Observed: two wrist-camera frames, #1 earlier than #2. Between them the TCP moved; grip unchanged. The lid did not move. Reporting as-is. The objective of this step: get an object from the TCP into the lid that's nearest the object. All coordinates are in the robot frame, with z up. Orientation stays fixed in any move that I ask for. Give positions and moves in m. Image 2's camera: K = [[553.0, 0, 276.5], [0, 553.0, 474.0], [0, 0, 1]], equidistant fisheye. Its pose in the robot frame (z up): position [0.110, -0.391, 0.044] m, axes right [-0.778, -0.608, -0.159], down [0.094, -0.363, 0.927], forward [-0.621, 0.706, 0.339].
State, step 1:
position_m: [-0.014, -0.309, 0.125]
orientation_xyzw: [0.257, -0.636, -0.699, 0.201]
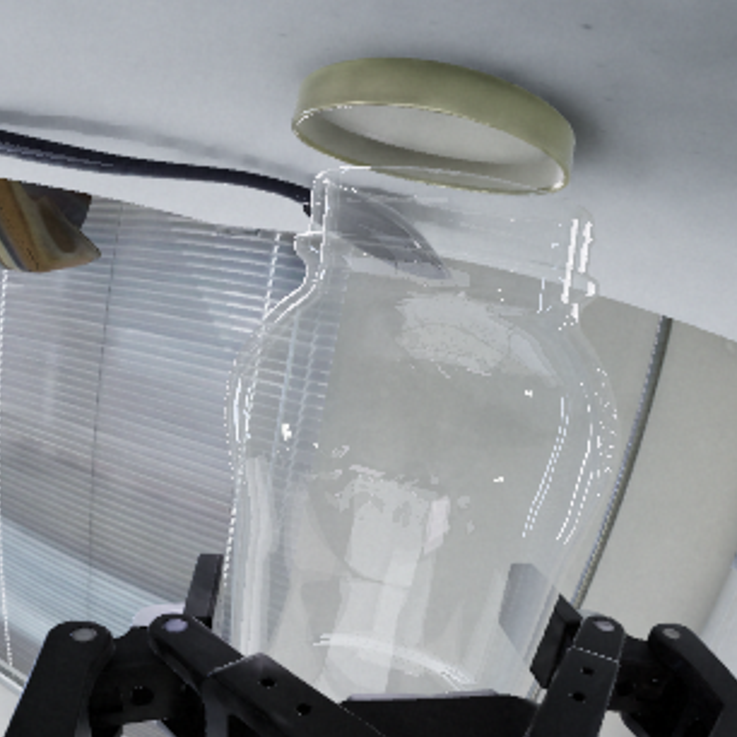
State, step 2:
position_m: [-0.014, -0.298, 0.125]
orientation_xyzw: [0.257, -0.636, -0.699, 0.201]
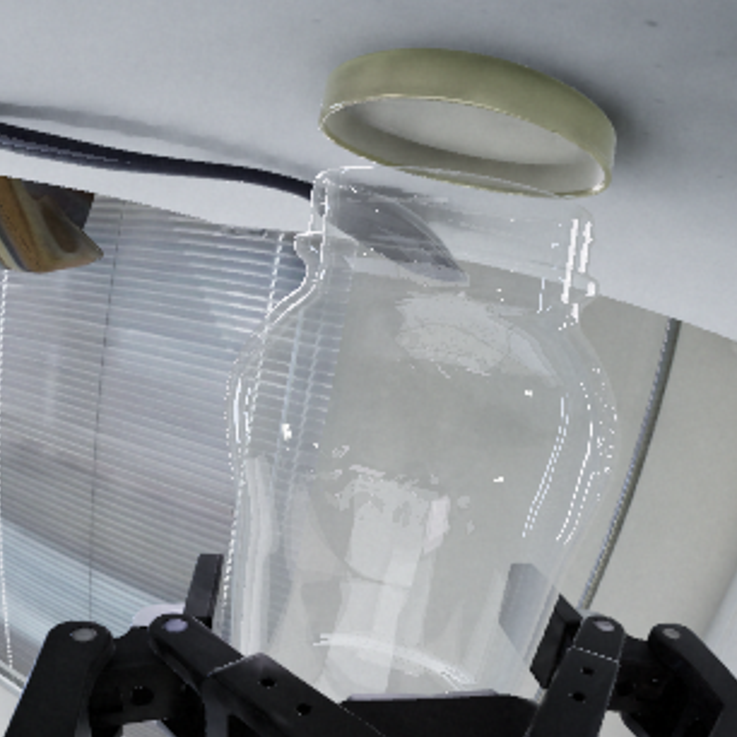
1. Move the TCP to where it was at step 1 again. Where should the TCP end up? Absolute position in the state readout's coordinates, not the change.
[-0.014, -0.309, 0.125]
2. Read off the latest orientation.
[0.257, -0.636, -0.699, 0.201]
